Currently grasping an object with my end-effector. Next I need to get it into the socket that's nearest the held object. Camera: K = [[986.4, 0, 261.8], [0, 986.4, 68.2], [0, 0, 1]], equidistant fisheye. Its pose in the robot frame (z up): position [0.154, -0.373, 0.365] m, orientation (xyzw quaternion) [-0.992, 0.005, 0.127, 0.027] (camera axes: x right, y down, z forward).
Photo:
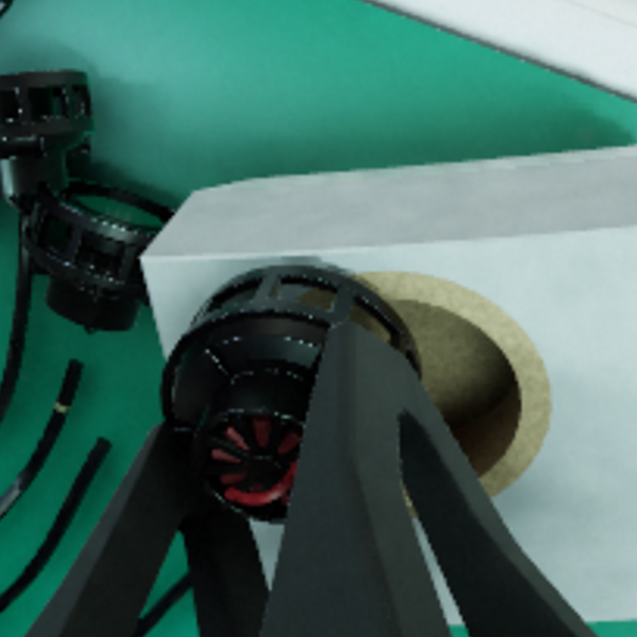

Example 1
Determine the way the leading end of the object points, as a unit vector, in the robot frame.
[0.01, 0.35, -0.94]
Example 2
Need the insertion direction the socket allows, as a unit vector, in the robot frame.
[0.02, 0.32, -0.95]
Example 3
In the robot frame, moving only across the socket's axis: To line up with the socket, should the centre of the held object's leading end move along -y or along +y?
-y
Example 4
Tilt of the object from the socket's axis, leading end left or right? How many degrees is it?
1.0° left
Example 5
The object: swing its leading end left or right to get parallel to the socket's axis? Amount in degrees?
1.0° right
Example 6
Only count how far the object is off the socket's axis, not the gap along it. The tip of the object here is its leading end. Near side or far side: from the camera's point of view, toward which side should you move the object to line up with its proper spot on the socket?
Far side
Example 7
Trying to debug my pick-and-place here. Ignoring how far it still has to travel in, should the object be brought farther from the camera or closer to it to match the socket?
Farther
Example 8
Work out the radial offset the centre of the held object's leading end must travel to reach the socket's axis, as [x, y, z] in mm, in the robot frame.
[14.8, -7.9, -2.4]
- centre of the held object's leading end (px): [302, 367]
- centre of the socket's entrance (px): [397, 404]
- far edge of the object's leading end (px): [278, 452]
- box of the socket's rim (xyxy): [278, 299, 520, 497]
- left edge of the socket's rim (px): [280, 368]
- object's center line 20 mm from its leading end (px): [274, 443]
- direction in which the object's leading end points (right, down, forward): [0.24, -0.30, 0.92]
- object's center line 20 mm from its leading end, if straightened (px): [272, 441]
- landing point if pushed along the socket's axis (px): [306, 358]
